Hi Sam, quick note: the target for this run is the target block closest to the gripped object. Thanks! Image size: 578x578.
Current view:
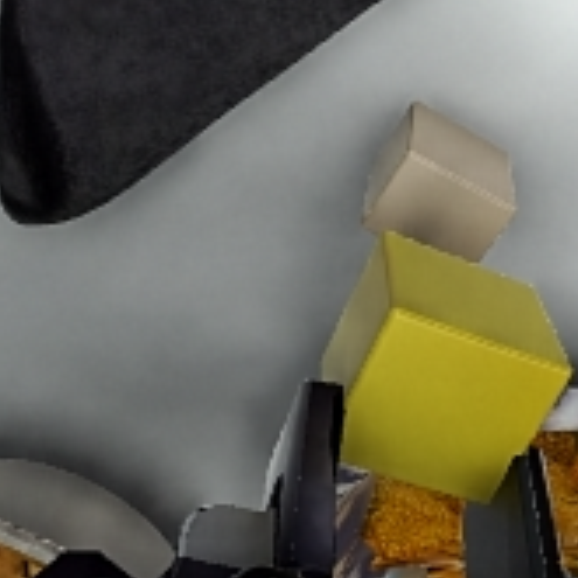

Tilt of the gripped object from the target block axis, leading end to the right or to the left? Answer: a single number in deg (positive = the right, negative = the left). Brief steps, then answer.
Leading end at x=426, y=324
20 mm back along its center line: x=435, y=386
If it were straight, that would be at x=420, y=397
The difference has a component of 13.7 px to the right
At about 6.3 px/mm, that's 13.7 / 6.3 = 2.2 mm
Its tail end leans asin(2.2 / 20) = 6° that way, so its leading end points to the left
Answer: -6
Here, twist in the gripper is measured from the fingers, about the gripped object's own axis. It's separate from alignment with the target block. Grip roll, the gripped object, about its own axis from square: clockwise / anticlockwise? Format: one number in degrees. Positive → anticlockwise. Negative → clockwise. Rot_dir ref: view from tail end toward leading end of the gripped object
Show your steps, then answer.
Across its leading end, its midline runs from x=349, y=295 to x=500, y=350
Square in the fingers, that would run from x=347, y=301 to x=503, y=345
So it's rolled about 4° clockwise
Answer: -4
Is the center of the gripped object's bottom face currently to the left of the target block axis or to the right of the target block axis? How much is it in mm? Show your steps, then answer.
Leading end at x=426, y=324, target block at x=437, y=219
Gap along the axis ≈ 34.6 mm
Pushed straight on, it lands at x=436, y=228
Its miss has a component of 0.5 px to the left
Scale that way ≈ 4.67 px/mm
Offset = 0.5 / 4.67 = 0.1 mm
Answer: Left, 0.1 mm
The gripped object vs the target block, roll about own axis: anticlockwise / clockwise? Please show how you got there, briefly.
Across its leading end, its midline runs from x=349, y=295 to x=500, y=350
Matched to the target block, that would run from x=353, y=289 to x=496, y=356
So it's rolled about 6° anticlockwise
Answer: Anticlockwise
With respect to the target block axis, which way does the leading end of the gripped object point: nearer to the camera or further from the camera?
Further
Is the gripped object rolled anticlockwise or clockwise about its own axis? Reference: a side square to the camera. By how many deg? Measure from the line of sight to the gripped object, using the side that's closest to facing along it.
Clockwise, 30°
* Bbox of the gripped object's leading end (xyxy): [320, 226, 536, 410]
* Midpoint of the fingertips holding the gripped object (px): x=407, y=454
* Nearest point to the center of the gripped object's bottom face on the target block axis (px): x=428, y=314
